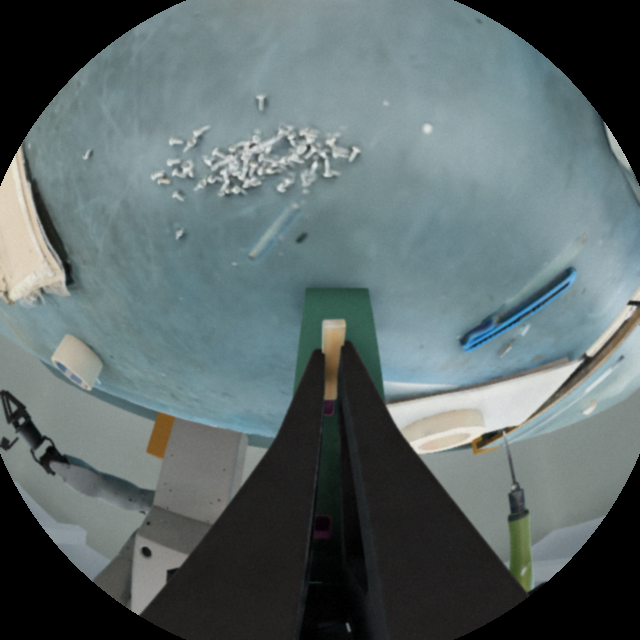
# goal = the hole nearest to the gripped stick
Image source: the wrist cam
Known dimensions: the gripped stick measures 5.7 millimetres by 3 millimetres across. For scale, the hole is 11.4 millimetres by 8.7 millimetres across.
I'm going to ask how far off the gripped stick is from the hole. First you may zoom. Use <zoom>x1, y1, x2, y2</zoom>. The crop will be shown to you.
<zoom>290, 340, 390, 440</zoom>
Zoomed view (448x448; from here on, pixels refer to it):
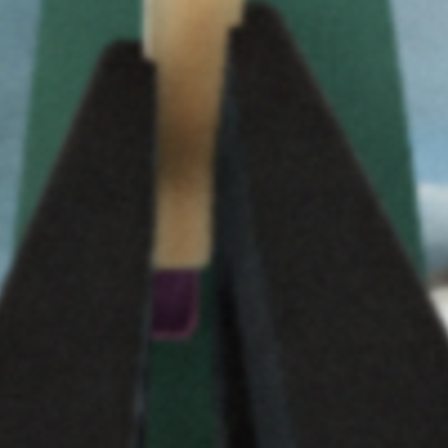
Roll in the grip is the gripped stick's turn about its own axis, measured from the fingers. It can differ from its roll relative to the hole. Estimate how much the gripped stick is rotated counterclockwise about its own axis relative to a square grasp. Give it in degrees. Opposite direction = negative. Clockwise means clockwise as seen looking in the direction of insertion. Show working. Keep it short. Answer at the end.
Across its leading end, its midline runs from [143, 257] to [208, 253]
Square in the fingers, that would run from [143, 255] to [208, 255]
So it's rolled about 4° counterclockwise
=> +4
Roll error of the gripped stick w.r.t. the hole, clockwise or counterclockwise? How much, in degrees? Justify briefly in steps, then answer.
Across its leading end, its midline runs from [143, 257] to [208, 253]
Matched to the hole, that would run from [143, 254] to [208, 256]
So it's rolled about 5° counterclockwise
=> Counterclockwise, 5°
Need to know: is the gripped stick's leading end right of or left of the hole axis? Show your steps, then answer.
Leading end at [176, 255], hole at [131, 290]
Gap along the axis ≈ 8.6 mm
Pushed straight in, it lands at [175, 294]
Its miss has a component of 44.3 px right
Scale that way ≈ 10.63 px/mm
Offset = 44.3 / 10.63 = 4.2 mm
=> Right
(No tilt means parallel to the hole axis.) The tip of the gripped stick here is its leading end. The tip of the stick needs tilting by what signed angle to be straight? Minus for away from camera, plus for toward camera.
+2°
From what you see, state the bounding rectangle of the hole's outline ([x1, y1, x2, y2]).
[68, 248, 192, 333]
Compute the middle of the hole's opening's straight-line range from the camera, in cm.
10.3 cm
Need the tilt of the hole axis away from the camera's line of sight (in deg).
24°
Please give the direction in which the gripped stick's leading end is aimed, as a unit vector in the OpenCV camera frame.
[0.00, 0.67, 0.74]
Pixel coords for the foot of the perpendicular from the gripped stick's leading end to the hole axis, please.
[128, 251]
